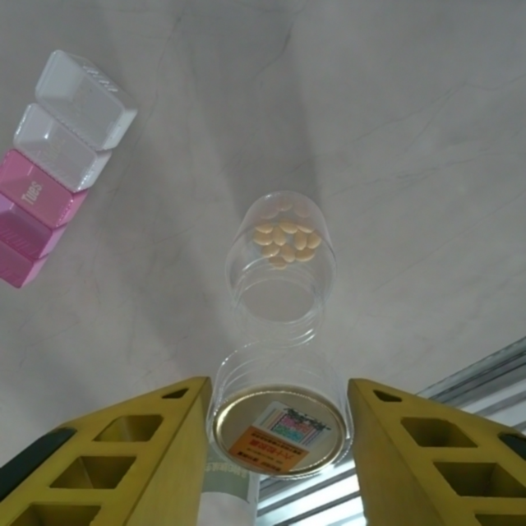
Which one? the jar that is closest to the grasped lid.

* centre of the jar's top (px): (276, 316)
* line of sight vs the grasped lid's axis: 47.3°
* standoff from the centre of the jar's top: 22.7 mm
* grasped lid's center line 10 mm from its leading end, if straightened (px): (277, 418)
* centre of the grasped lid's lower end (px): (279, 390)
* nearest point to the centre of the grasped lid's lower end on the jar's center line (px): (272, 361)
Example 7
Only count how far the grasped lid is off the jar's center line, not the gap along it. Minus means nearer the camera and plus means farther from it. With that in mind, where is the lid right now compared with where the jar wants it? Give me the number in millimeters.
+10.8 mm
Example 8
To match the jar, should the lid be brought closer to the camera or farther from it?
Closer
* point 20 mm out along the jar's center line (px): (272, 355)
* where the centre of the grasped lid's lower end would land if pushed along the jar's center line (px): (282, 341)
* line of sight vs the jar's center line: 35.0°
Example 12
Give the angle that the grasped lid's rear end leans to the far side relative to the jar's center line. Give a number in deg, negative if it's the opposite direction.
0.0
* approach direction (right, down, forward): [0.09, -0.42, 0.90]
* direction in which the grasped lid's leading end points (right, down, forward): [0.06, -0.43, 0.90]
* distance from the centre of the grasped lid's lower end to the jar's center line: 11.2 mm
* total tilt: 1.7°
